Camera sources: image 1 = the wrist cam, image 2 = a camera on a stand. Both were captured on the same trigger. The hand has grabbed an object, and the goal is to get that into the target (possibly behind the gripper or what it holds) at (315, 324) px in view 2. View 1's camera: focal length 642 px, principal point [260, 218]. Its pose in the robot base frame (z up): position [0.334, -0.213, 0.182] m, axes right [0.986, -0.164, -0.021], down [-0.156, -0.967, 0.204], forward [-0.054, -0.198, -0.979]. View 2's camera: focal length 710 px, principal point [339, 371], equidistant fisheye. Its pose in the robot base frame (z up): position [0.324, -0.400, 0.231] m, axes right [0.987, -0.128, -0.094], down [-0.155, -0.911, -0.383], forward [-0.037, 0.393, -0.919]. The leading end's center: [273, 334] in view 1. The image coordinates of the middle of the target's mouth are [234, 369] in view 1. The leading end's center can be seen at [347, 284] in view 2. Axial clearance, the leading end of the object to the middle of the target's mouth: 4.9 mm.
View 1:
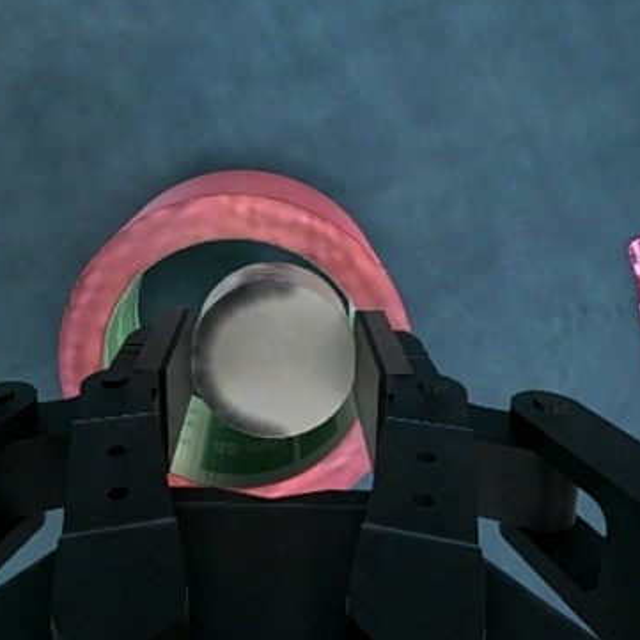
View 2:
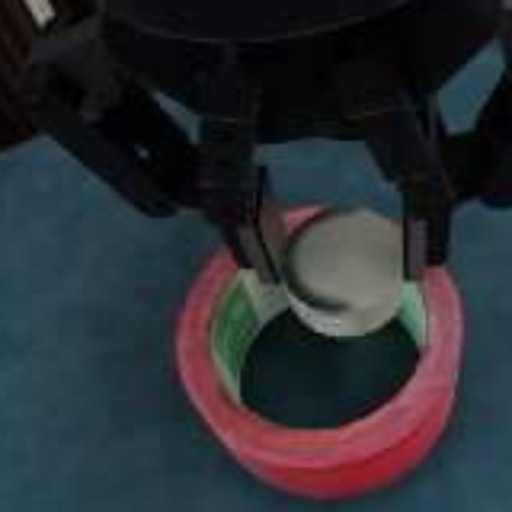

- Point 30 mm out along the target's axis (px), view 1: [227, 424]
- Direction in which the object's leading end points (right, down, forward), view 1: [0.02, -0.19, 0.98]
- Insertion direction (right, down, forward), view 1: [0.02, -0.20, 0.98]
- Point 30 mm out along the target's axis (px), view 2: [303, 280]
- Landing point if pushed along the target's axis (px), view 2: [348, 291]
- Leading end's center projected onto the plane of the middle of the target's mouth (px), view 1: [273, 327]
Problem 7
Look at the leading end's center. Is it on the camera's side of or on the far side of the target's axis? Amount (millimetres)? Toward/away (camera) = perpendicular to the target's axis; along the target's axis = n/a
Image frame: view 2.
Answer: Far side, 9.7 mm
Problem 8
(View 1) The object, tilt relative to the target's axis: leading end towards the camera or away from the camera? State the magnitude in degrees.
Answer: Away, 1°
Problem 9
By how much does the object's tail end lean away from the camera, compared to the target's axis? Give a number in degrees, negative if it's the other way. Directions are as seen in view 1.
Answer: -1
